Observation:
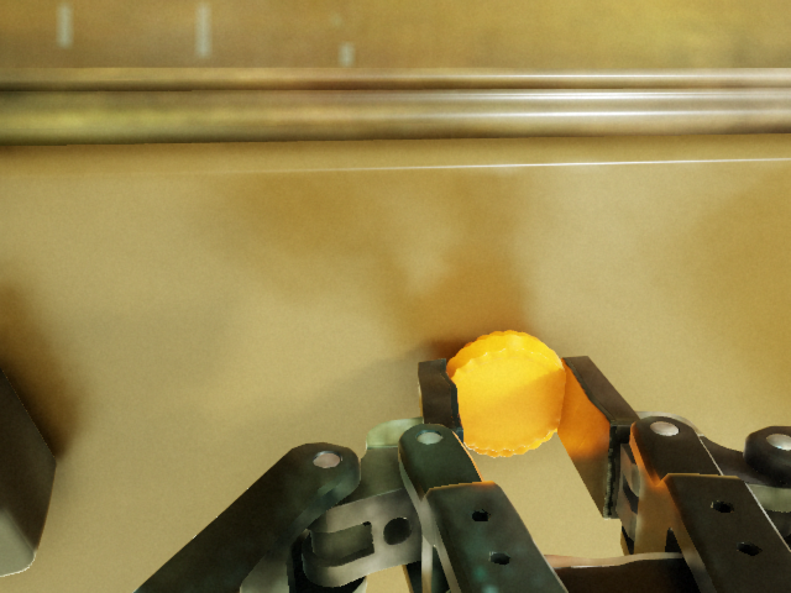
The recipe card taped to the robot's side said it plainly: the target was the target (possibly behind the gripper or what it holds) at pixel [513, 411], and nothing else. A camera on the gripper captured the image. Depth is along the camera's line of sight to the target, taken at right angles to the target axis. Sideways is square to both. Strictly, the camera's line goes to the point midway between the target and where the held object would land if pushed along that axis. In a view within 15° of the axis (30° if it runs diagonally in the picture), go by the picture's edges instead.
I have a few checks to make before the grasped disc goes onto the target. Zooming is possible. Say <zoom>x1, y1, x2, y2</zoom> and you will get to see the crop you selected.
<zoom>260, 210, 590, 540</zoom>
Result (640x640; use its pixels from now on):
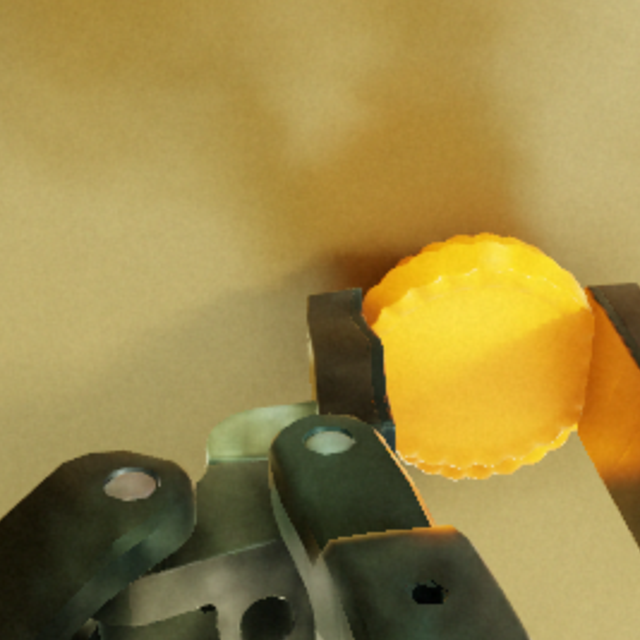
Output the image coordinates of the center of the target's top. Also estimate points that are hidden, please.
(492, 391)
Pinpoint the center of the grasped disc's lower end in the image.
(469, 341)
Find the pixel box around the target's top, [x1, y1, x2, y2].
[377, 294, 605, 480]
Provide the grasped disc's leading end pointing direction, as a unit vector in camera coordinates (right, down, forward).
[-0.03, -0.51, 0.86]
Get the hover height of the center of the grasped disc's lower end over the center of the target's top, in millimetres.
2.7 mm
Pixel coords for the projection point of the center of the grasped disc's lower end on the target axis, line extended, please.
(498, 404)
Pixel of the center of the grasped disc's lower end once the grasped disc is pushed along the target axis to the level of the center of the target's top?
(463, 329)
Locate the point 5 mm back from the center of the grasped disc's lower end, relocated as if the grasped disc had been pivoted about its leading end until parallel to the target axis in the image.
(480, 365)
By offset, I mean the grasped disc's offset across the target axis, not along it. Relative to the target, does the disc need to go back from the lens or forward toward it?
Back from the lens, 11.9 mm.
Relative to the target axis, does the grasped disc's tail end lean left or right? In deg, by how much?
left, 7°
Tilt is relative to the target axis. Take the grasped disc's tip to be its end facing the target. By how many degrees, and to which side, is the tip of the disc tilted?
7° to the right
